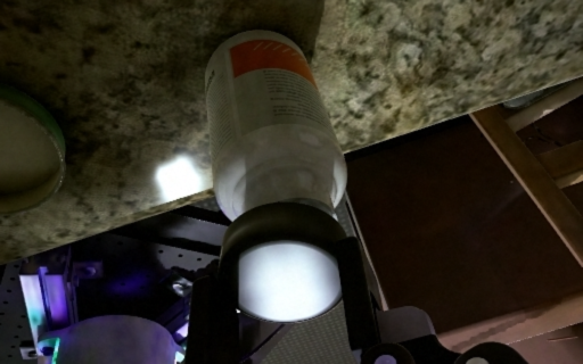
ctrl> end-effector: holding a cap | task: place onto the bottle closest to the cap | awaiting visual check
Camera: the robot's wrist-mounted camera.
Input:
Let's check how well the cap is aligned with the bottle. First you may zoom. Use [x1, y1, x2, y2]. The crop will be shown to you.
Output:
[180, 90, 430, 340]
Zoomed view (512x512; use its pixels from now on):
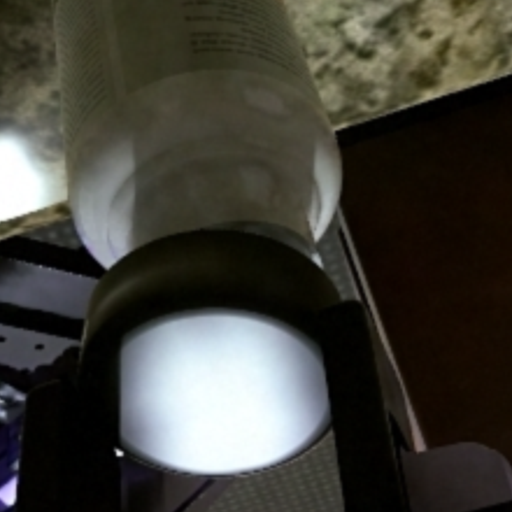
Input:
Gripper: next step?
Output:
Tilt the cap's rear end 8.4 degrees right and 6.6 degrees to the far side, pivoting on its leading end. Shift the cap 3.6 mm right and 4.7 mm to the far side. Then slide it straight on.
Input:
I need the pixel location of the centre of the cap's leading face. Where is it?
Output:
(215, 327)
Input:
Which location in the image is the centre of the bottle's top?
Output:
(230, 289)
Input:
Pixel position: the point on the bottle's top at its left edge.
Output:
(136, 310)
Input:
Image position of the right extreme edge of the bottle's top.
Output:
(323, 268)
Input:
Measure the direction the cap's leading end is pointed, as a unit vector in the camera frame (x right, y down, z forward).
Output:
[-0.01, -0.60, 0.80]
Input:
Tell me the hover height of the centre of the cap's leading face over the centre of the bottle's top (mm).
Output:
11.1
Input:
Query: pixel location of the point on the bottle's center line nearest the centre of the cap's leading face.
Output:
(242, 340)
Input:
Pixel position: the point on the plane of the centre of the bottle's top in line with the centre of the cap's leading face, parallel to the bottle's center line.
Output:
(204, 275)
